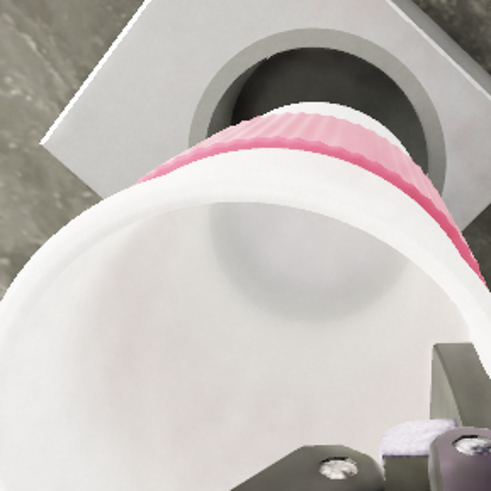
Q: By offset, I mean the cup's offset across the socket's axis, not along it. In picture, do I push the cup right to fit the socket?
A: No

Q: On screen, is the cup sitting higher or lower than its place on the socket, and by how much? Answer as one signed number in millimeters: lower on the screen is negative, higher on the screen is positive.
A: -12.4 mm

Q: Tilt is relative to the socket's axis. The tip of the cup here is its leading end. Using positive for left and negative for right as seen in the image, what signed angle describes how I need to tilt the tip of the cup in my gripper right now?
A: -5°

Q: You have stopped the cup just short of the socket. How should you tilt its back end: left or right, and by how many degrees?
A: Left, 5°

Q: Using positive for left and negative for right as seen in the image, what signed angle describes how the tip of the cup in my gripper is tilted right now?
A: 5°
